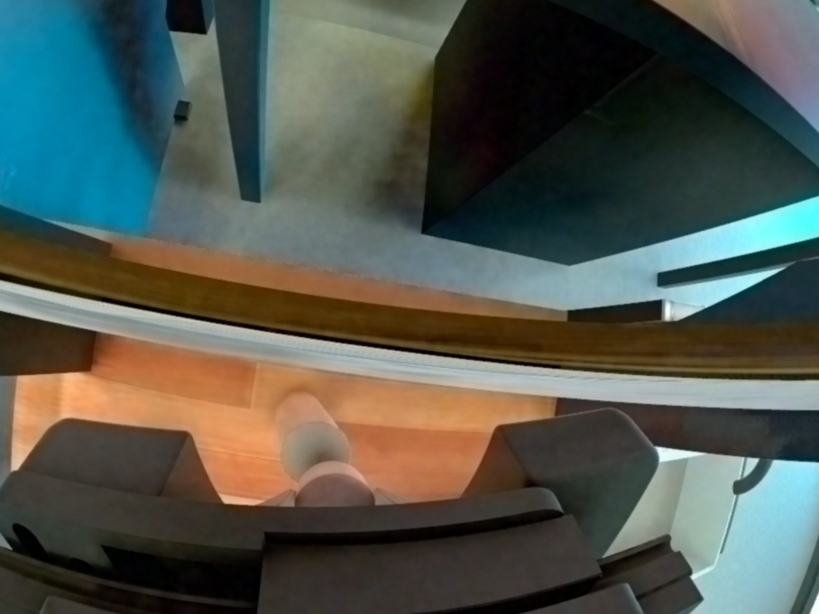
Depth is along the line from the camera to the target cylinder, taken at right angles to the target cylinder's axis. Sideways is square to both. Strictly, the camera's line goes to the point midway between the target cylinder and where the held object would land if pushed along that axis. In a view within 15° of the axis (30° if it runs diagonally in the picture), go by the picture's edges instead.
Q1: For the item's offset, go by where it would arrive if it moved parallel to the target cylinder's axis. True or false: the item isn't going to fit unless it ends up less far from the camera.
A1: True

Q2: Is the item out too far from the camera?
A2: Yes

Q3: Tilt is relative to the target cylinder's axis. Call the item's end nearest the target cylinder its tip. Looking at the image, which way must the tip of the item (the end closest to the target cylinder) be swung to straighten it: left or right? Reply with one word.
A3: left

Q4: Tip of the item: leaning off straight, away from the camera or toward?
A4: Away
